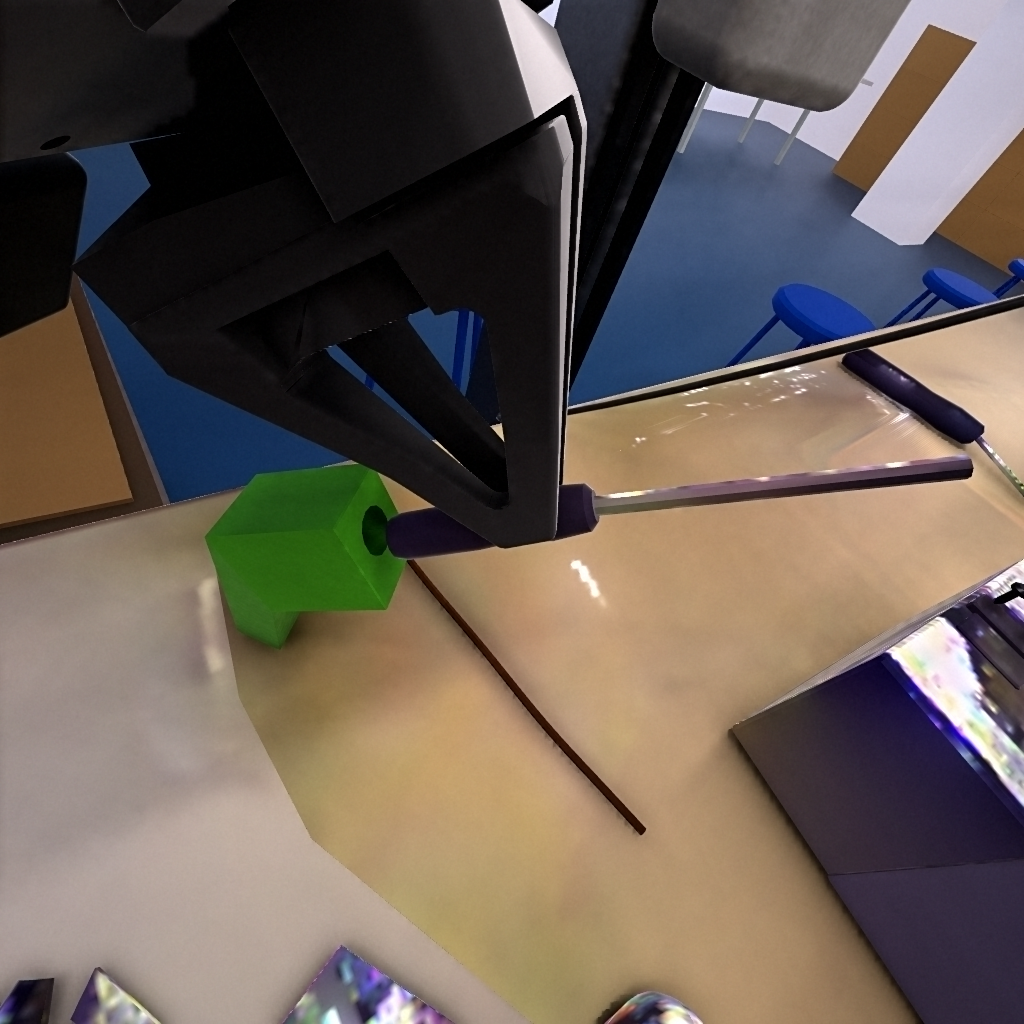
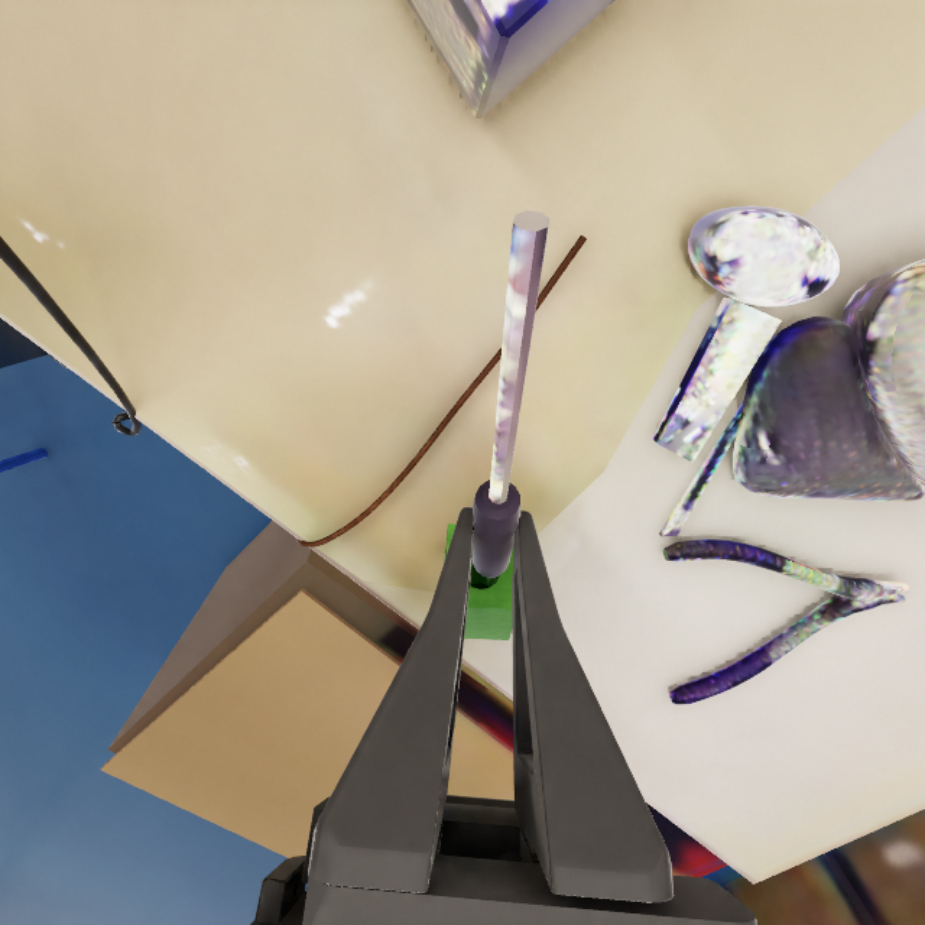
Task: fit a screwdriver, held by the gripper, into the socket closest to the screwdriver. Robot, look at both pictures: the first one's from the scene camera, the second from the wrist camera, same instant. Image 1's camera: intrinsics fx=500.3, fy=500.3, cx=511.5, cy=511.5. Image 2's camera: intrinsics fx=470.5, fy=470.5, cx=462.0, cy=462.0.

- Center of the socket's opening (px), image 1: (376, 530)
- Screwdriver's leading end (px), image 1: (394, 537)
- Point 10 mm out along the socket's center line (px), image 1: (408, 528)
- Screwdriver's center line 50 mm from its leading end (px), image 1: (571, 513)
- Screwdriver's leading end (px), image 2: (490, 562)
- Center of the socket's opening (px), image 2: (481, 570)
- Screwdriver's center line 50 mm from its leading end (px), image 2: (497, 502)
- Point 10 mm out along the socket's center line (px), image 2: (482, 559)
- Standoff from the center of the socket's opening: 6.7 mm
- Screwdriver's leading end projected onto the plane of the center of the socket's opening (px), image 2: (489, 570)
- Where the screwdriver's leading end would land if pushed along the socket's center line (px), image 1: (372, 539)
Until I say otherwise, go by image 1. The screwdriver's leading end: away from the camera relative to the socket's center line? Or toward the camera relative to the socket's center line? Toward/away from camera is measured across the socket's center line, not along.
Toward
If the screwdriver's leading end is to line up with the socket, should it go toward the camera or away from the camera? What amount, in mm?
Away, 2.1 mm
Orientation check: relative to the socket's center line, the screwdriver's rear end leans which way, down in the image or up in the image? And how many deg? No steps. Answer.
Up, 4.0 degrees
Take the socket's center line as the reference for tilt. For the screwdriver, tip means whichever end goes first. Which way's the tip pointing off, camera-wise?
Away from the camera.
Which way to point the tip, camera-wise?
Toward the camera.
